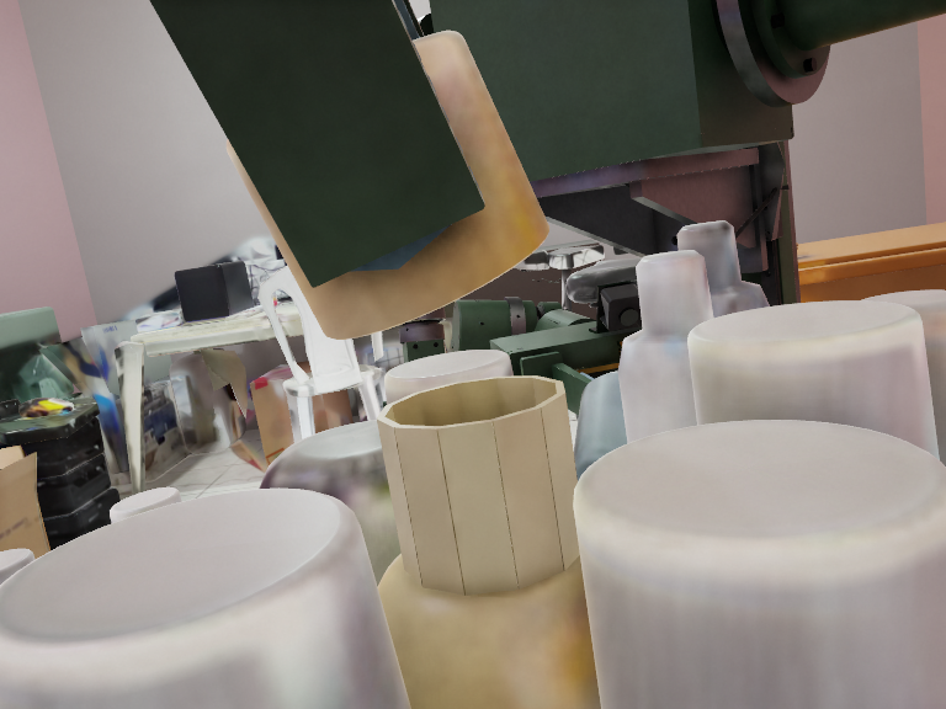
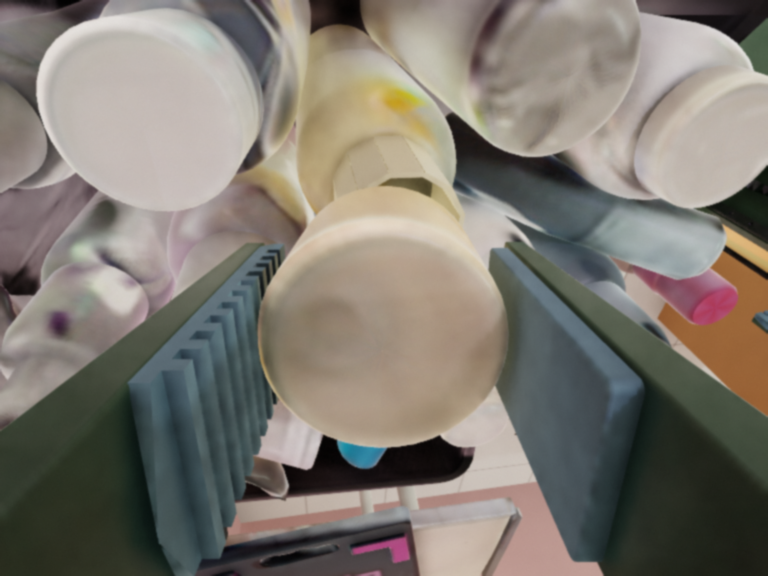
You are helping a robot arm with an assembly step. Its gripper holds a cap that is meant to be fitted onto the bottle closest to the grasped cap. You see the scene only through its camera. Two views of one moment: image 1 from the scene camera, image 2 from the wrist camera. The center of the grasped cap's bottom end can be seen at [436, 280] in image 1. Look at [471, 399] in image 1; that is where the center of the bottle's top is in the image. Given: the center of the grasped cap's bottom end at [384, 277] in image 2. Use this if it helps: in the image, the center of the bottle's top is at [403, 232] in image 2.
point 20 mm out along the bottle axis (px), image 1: [454, 288]
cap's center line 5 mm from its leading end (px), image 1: [423, 252]
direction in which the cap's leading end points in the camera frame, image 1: [0.41, 0.86, 0.30]
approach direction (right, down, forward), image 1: [0.15, 0.97, 0.17]
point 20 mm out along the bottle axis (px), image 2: [420, 274]
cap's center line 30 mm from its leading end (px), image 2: [386, 343]
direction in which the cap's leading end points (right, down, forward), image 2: [-0.01, -0.36, 0.93]
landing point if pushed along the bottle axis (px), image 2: [370, 228]
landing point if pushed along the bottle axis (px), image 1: [458, 413]
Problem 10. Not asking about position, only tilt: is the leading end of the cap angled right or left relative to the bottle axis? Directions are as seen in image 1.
right
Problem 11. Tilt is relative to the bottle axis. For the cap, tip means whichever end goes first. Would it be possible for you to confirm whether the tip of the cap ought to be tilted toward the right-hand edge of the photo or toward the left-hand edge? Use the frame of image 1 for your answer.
It ought to be tilted toward the left-hand edge.
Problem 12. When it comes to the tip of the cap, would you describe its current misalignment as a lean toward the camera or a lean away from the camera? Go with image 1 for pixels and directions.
Away
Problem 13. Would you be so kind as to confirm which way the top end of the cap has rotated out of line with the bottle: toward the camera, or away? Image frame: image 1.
Toward
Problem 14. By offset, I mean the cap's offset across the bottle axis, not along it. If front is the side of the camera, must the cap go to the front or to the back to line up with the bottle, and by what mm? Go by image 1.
To the back, 8.5 mm.
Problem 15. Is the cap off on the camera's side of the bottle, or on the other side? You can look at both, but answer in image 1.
the camera's side
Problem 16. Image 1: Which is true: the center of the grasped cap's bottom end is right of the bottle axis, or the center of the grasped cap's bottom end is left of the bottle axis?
left
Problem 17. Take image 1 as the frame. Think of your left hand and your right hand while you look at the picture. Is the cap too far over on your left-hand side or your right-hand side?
It's too far over on the left-hand side.
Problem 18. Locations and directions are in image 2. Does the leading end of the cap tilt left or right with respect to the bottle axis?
right
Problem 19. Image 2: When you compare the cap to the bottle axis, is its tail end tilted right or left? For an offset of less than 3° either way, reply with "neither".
left
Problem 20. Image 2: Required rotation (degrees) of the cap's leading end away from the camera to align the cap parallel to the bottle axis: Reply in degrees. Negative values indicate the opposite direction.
-17
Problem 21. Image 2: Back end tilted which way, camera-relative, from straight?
Toward the camera.
